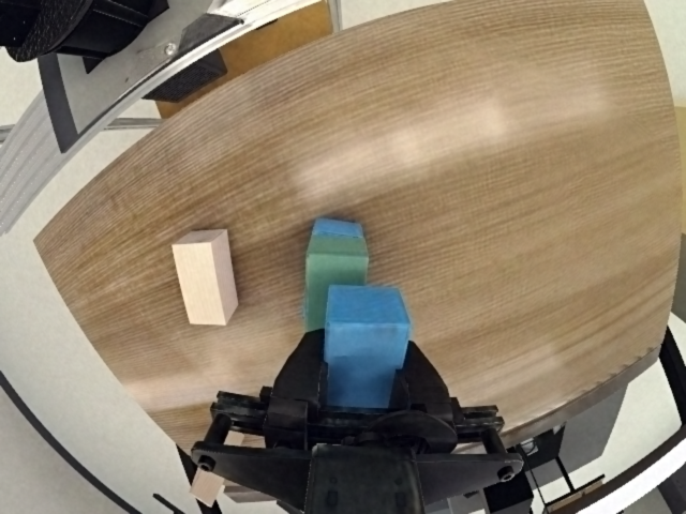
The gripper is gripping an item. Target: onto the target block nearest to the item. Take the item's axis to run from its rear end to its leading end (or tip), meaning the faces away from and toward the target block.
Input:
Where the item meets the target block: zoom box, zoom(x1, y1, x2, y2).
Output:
zoom(240, 210, 490, 460)
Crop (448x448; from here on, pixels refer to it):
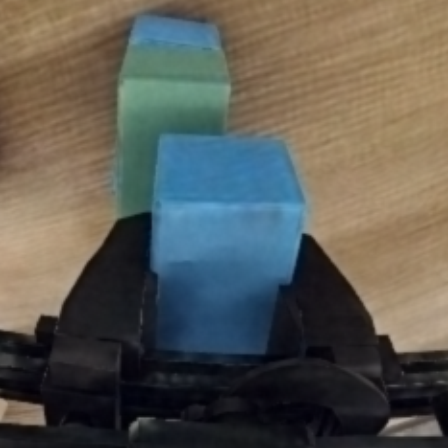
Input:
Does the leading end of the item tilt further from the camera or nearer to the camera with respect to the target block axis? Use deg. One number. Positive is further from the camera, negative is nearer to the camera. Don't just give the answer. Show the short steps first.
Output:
If it were straight, the item would be seen about 37° from end-on
It's seen about 37° from end-on
Its rear end leans 37 - 37 = 0°
Answer: 0
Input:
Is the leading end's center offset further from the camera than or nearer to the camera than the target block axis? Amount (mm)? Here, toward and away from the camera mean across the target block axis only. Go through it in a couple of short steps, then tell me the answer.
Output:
Leading end at [211, 240], target block at [168, 180]
Gap along the axis ≈ 21.5 mm
Pushed straight on, it lands at [210, 196]
Its miss has a component of 14.3 px further from the camera
Scale that way ≈ 2.92 px/mm
Offset = 14.3 / 2.92 = 4.9 mm
Answer: further, 4.9 mm
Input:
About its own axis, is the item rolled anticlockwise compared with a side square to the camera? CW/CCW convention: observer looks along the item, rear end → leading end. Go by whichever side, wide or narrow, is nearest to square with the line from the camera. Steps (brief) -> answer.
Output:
Across its leading end, its midline runs from [154, 236] to [268, 243]
Square to the camera, that would run from [154, 241] to [268, 238]
So it's rolled about 6° clockwise
Answer: no
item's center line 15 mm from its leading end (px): [212, 278]
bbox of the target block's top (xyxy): [114, 76, 232, 266]
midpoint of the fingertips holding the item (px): [212, 260]
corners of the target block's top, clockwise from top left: [117, 76], [232, 84], [210, 266], [114, 259]
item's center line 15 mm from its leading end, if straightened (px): [212, 278]
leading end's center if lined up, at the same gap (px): [164, 224]
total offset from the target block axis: 13.2 mm
